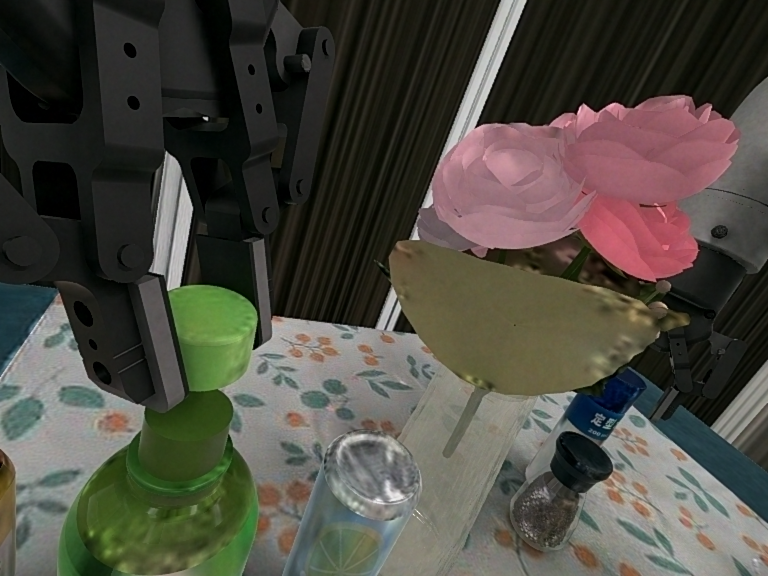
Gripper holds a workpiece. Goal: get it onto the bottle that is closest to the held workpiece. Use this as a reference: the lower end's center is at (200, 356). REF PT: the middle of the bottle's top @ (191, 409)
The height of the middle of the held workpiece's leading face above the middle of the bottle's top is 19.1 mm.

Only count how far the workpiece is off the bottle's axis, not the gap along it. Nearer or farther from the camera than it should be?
farther
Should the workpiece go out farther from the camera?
No
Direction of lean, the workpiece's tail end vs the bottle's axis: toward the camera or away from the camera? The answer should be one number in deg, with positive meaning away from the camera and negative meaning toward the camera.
-4.8
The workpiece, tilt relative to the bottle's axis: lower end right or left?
Right
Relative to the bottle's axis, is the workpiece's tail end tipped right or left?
Left
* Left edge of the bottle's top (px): (144, 406)
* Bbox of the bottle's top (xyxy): [144, 382, 233, 441]
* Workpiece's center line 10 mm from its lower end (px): (204, 331)
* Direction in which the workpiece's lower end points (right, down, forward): [-0.31, 0.84, 0.46]
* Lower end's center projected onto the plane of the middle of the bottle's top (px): (191, 404)
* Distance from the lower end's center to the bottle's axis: 2.6 mm
